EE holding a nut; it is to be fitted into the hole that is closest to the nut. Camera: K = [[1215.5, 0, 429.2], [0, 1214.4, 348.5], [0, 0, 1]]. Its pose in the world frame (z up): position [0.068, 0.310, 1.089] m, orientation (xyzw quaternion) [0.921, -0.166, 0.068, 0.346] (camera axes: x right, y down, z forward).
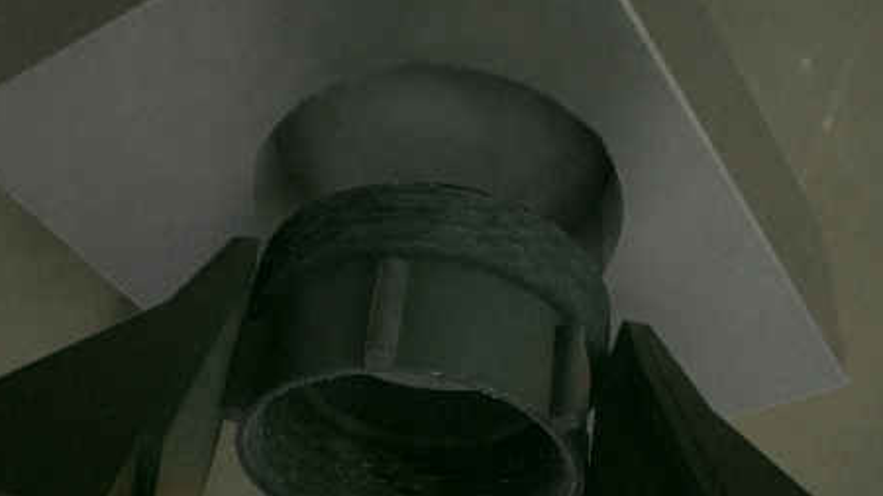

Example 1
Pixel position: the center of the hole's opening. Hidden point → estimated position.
(436, 216)
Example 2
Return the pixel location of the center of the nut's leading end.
(431, 301)
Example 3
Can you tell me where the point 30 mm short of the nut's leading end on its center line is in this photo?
(408, 460)
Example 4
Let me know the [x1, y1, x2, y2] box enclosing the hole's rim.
[252, 61, 623, 338]
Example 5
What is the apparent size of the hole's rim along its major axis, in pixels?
372 px
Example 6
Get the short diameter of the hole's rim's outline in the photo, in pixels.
271 px
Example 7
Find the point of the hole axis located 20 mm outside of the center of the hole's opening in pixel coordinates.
(427, 305)
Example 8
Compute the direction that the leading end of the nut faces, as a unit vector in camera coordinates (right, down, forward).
[0.12, -0.80, 0.59]
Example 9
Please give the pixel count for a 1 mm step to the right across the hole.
6.1
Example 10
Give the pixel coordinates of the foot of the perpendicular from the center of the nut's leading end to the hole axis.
(430, 278)
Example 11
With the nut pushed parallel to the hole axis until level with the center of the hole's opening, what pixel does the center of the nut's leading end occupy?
(438, 239)
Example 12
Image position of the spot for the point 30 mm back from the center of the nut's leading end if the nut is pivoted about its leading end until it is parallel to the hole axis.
(416, 454)
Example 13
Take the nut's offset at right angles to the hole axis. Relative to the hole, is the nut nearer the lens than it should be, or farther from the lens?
Farther
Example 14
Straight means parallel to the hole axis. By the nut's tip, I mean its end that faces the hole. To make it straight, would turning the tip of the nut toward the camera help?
No
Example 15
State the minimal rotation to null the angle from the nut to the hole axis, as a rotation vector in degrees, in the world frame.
[-2, 3, -1]
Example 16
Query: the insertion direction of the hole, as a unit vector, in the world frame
[0.35, 0.10, -0.93]
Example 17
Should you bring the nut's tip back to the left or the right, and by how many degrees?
The left, 2°
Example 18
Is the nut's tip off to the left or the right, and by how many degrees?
The right, 2°
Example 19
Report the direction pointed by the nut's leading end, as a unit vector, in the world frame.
[0.39, 0.14, -0.91]
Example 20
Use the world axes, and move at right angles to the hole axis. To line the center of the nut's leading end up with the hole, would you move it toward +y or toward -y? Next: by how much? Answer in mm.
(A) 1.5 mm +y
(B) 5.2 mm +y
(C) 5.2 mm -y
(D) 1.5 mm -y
B
